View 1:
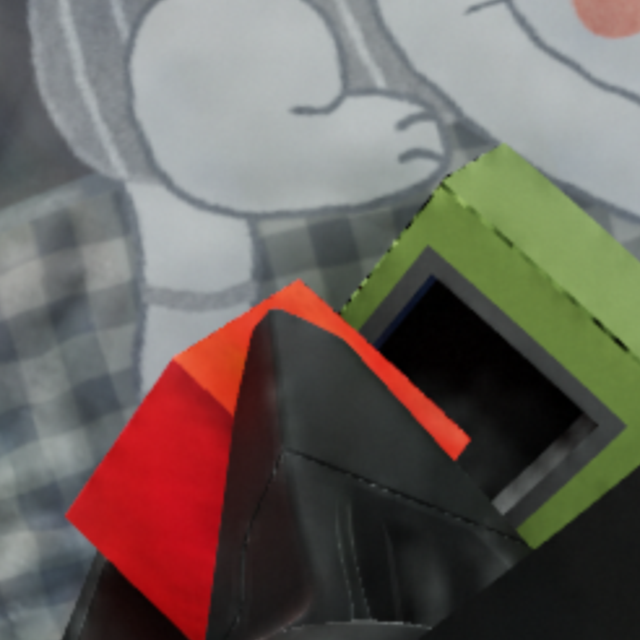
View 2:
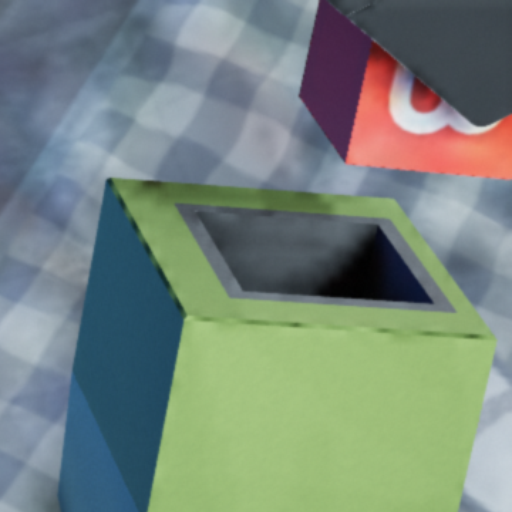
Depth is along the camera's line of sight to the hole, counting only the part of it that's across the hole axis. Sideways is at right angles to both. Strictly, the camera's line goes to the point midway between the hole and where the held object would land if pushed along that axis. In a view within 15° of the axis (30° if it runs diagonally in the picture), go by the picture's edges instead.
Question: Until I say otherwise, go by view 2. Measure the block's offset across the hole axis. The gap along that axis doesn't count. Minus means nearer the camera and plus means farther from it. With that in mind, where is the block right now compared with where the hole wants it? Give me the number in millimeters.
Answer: +6.2 mm
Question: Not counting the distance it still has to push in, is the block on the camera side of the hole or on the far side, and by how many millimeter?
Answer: On the far side, 6.2 mm.
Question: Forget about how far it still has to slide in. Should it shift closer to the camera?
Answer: Yes
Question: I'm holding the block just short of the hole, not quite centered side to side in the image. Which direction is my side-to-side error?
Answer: Rightward.
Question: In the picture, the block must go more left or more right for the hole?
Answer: More left
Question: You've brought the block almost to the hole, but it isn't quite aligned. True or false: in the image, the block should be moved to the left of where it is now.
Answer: True
